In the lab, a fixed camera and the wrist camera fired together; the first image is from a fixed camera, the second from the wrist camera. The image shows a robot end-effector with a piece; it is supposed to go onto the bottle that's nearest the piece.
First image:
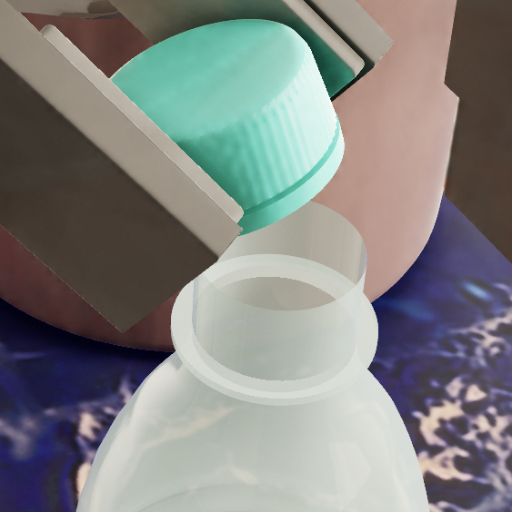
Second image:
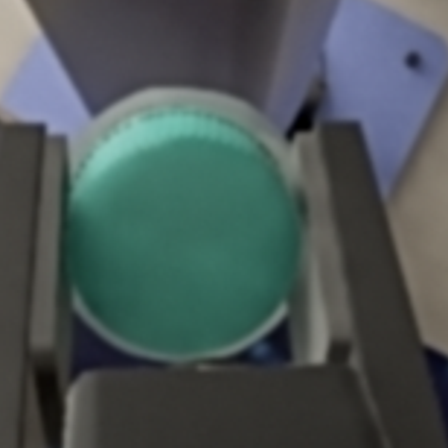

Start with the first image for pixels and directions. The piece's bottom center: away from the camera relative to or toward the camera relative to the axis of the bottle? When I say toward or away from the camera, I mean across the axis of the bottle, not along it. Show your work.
Bottom at (233, 173), bottle at (275, 321)
Gap along the axis ≈ 28.0 mm
Pushed straight on, it lands at (224, 312)
Its miss has a component of 4.6 px away from the camera
Scale that way ≈ 4.48 px/mm
Offset = 4.6 / 4.48 = 1.0 mm
Answer: away
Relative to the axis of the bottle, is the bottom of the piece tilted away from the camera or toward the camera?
toward
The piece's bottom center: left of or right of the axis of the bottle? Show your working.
Bottom at (233, 173), bottle at (275, 321)
Gap along the axis ≈ 28.0 mm
Pushed straight on, it lands at (224, 312)
Its miss has a component of 50.9 px left
Scale that way ≈ 6.48 px/mm
Offset = 50.9 / 6.48 = 7.9 mm
Answer: left
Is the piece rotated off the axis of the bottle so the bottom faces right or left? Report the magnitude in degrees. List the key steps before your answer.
Bottom at (233, 173)
10 mm back along its center line: (212, 116)
If it were straight, that would be at (237, 118)
The difference has a component of 25.6 px left
At about 7.07 px/mm, that's 25.6 / 7.07 = 3.6 mm
Its upper end leans asin(3.6 / 10) = 21° that way, so its bottom points right
Answer: 21° right
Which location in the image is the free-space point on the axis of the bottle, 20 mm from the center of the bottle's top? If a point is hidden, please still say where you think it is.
(283, 223)
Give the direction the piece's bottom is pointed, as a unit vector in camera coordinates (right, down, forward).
[0.31, 0.77, 0.55]
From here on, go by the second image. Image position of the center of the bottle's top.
(169, 192)
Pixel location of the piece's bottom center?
(179, 217)
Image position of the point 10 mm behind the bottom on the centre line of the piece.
(182, 236)
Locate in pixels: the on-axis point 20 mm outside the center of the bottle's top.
(164, 176)
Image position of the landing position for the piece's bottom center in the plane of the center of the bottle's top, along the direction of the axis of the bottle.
(184, 234)
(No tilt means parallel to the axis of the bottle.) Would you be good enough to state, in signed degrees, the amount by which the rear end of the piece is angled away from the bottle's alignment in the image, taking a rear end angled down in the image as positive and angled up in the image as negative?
+22°
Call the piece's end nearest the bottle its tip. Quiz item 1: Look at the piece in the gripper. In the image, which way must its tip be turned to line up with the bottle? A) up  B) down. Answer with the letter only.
B
